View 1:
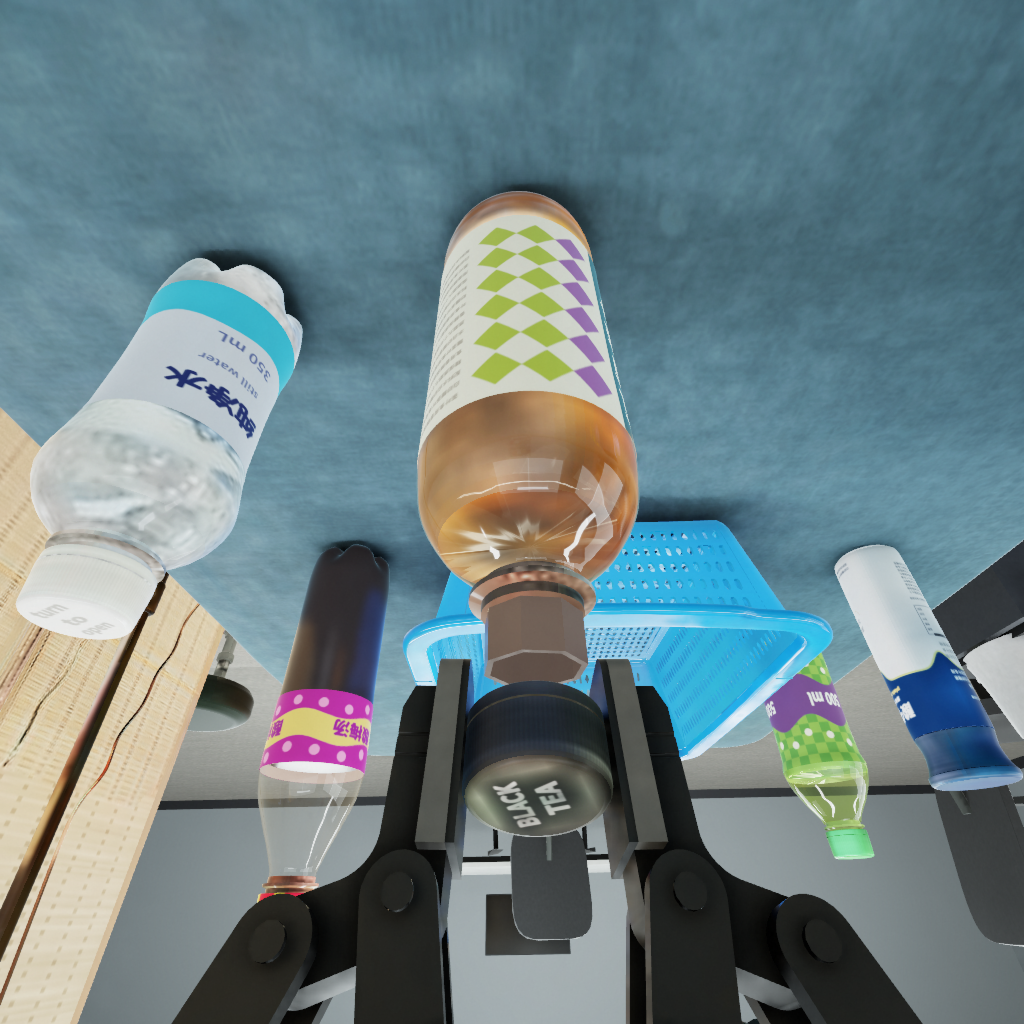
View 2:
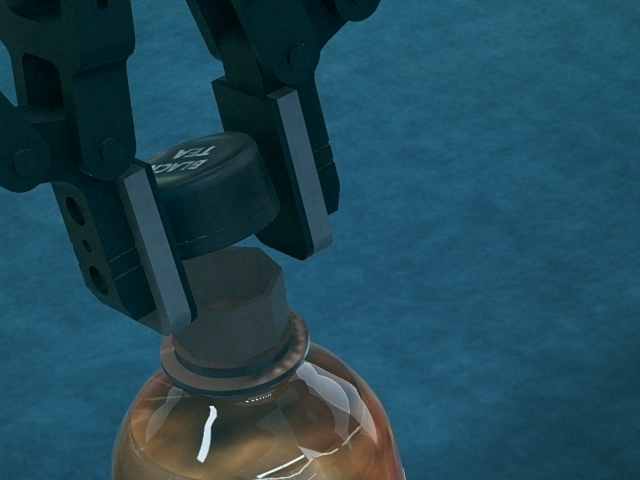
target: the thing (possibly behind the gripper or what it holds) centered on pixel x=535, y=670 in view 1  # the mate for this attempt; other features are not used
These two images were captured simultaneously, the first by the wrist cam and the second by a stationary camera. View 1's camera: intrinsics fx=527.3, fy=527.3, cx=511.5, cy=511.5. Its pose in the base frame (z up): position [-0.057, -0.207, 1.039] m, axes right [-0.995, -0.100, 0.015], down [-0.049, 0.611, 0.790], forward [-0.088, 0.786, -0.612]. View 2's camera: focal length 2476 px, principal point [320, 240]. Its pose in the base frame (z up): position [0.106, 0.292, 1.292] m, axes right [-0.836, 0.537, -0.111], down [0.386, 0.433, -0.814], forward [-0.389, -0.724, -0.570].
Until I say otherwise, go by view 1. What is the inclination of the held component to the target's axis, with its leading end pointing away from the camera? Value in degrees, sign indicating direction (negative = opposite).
20

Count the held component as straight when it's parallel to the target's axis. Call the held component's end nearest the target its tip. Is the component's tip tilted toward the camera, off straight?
No.
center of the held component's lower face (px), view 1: [534, 726]
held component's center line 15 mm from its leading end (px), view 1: [537, 794]
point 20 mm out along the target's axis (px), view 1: [539, 763]
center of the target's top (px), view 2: [223, 278]
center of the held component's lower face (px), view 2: [212, 230]
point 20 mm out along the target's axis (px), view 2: [210, 199]
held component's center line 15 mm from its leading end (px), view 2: [187, 164]
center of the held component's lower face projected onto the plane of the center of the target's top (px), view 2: [220, 279]
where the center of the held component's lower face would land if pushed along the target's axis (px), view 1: [532, 670]

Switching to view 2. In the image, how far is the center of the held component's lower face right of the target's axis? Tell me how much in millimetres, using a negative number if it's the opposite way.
-0.6

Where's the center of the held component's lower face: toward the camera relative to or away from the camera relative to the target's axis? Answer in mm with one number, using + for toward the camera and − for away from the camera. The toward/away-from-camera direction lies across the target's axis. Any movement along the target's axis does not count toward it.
0.2
